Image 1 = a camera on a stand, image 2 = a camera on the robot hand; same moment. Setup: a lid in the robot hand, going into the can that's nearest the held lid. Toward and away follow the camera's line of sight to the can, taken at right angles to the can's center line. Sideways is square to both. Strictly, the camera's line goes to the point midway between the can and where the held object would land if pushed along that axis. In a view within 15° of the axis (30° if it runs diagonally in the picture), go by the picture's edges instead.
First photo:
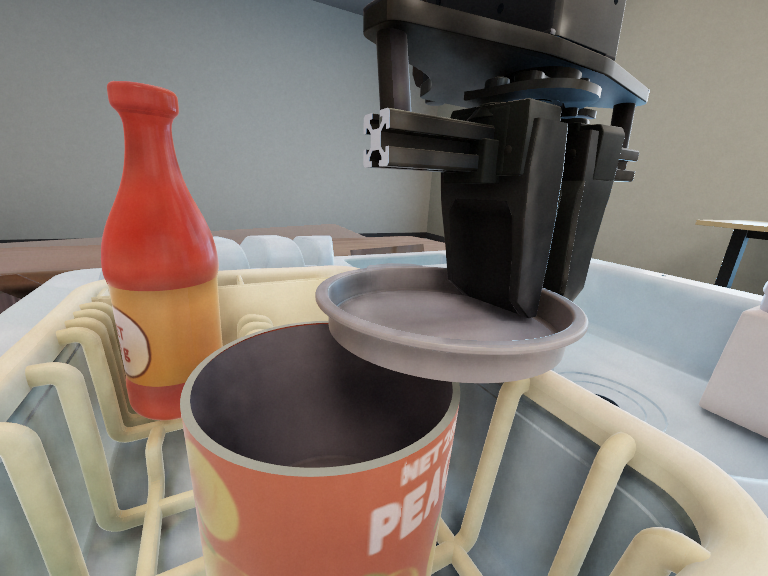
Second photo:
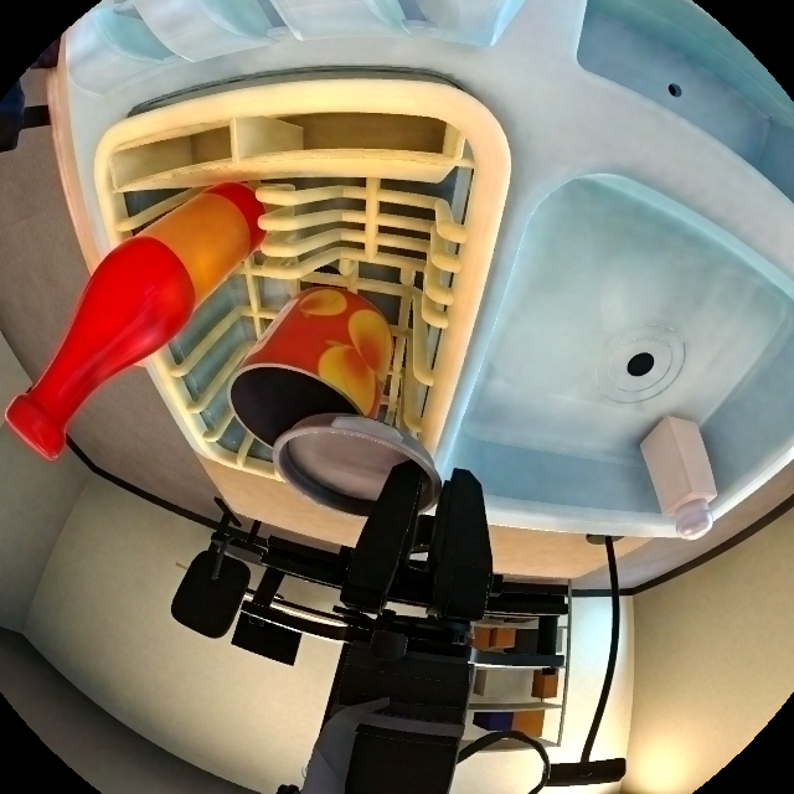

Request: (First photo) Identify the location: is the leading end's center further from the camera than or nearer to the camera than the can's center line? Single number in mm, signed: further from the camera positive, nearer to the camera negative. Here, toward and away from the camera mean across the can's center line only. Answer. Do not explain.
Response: 11

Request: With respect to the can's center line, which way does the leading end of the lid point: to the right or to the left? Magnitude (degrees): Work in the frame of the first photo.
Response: 0 degrees

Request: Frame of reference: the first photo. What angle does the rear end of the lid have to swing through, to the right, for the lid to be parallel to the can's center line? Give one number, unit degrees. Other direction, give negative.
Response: 0

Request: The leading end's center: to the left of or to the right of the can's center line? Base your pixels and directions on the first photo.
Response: right

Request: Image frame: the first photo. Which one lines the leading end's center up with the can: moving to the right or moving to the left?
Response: left

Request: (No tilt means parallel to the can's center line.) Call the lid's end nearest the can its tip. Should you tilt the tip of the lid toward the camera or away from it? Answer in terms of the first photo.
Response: away
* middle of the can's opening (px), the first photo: (329, 371)
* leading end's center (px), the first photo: (440, 323)
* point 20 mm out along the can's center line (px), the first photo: (330, 293)
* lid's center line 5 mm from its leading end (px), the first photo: (442, 305)
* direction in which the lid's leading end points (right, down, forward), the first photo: [-0.06, 0.96, 0.27]
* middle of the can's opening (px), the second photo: (295, 421)
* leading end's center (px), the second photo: (359, 463)
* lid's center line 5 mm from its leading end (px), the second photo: (356, 474)
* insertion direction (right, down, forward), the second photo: [0.17, -0.72, 0.67]
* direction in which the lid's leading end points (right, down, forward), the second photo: [0.16, -0.71, 0.69]
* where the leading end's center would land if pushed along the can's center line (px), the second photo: (365, 443)
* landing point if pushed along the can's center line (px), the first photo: (436, 357)

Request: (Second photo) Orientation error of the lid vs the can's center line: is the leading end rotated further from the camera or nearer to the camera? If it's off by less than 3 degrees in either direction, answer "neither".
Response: neither
